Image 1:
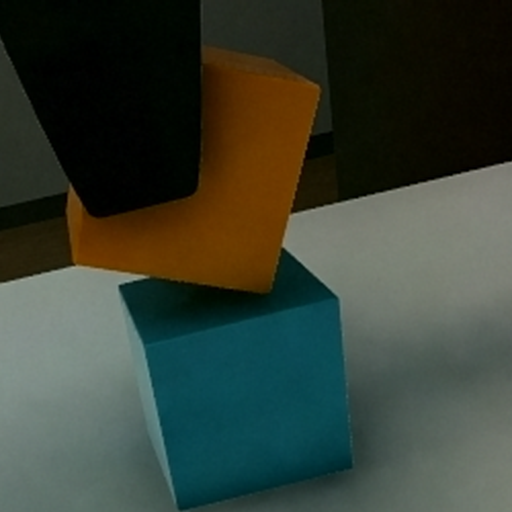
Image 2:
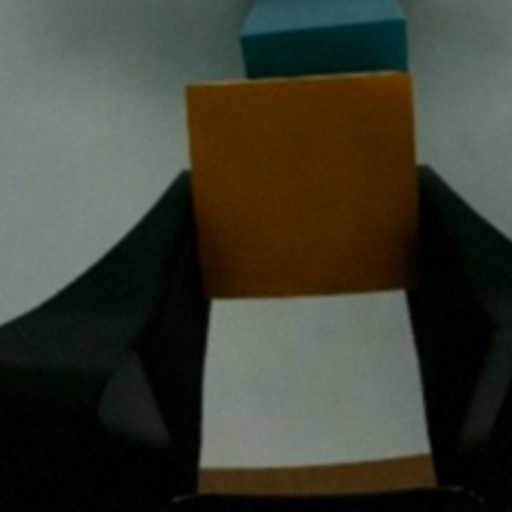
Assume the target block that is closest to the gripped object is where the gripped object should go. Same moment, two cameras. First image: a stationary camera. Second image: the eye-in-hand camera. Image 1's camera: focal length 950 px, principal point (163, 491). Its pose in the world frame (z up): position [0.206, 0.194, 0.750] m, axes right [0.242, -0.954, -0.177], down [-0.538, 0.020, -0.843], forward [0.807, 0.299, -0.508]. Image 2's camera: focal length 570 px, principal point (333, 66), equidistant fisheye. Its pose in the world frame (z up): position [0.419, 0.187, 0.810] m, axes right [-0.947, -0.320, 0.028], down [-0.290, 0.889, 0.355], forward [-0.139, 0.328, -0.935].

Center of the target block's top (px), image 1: (219, 289)
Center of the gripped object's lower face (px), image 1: (161, 251)
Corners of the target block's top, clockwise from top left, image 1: (115, 282), (283, 243), (341, 296), (142, 344)
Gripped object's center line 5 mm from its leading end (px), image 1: (165, 228)
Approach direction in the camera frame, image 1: [0.18, 0.84, 0.51]
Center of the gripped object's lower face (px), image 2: (308, 158)
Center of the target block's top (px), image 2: (330, 103)
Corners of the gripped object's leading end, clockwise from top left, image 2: (221, 80), (385, 71), (393, 231), (233, 240)
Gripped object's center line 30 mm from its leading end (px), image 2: (305, 182)
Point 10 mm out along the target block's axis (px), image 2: (331, 121)
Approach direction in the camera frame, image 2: [-0.03, -0.35, 0.93]
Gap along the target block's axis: 9 mm
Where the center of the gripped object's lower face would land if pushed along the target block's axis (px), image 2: (308, 141)
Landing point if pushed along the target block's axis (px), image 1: (168, 290)

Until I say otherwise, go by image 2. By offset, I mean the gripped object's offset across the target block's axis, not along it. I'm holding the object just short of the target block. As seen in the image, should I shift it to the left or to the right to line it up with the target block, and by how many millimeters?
To the right, 6 mm

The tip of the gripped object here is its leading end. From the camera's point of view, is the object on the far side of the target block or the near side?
The far side

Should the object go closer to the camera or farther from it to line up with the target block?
Closer

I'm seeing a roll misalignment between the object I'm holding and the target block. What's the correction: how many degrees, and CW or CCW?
3.2° CCW

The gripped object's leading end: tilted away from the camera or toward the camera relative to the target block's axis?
Away

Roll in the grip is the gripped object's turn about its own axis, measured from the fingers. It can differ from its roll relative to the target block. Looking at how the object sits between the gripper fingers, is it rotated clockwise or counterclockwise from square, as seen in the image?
Counterclockwise

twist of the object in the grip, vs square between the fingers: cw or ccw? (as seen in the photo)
ccw
